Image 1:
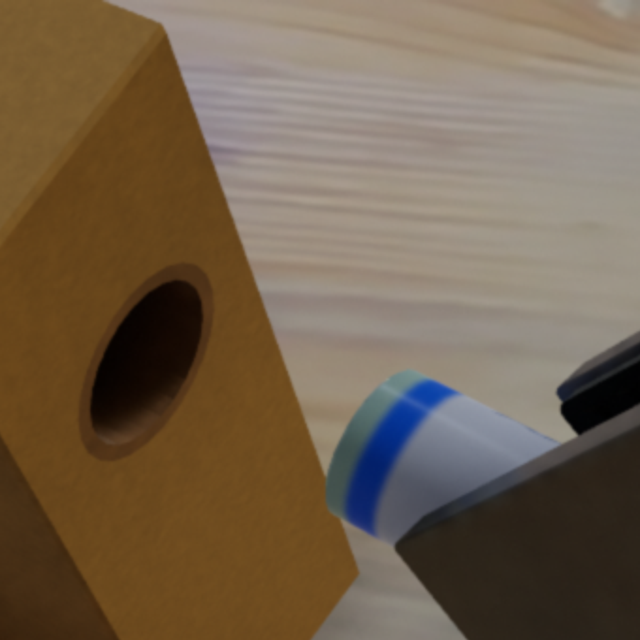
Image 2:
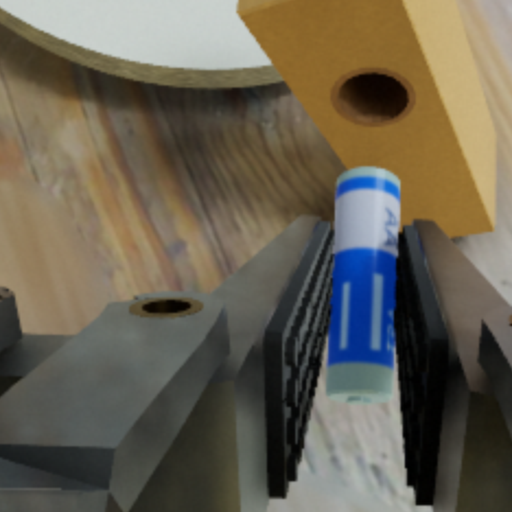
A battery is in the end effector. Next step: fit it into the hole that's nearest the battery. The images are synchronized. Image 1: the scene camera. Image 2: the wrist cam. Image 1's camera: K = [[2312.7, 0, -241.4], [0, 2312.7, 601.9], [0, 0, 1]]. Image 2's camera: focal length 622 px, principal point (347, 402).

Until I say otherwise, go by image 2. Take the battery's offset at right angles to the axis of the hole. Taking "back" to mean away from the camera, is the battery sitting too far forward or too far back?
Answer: too far forward

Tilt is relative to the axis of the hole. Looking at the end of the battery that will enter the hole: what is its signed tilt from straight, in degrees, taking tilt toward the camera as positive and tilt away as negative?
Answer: 3°

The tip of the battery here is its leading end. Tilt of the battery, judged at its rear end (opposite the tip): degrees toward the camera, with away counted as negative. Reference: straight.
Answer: -3°
